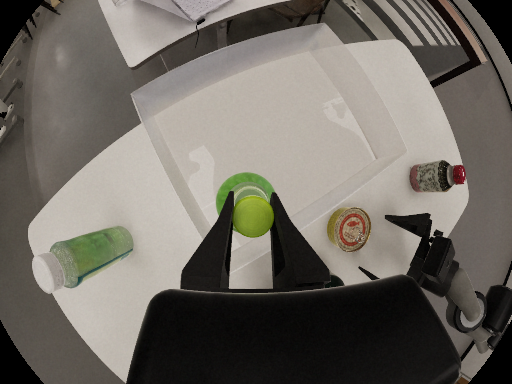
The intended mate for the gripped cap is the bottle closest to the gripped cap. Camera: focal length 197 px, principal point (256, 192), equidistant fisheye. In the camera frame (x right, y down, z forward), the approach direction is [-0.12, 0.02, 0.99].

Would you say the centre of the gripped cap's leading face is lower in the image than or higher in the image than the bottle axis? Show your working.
Leading end at (252, 215), bottle at (251, 205)
Gap along the axis ≈ 3.5 mm
Pushed straight on, it lands at (251, 214)
Its miss has a component of 9.6 px toward the bottom of the picture
Scale that way ≈ 1.3 px/mm
Offset = 9.6 / 1.3 = 7.4 mm
=> lower

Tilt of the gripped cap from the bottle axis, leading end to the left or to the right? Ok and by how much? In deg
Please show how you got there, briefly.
Leading end at (252, 215)
10 mm back along its center line: (253, 217)
If it were straight, that would be at (253, 216)
The difference has a component of 0.9 px to the left
At about 1.43 px/mm, that's 0.9 / 1.43 = 0.6 mm
Its tail end leans asin(0.6 / 10) = 3° that way, so its leading end points to the right
=> right, 3 deg

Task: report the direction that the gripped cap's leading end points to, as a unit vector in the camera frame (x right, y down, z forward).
[-0.06, -0.01, 1.00]

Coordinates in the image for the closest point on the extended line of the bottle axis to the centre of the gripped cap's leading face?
(251, 205)
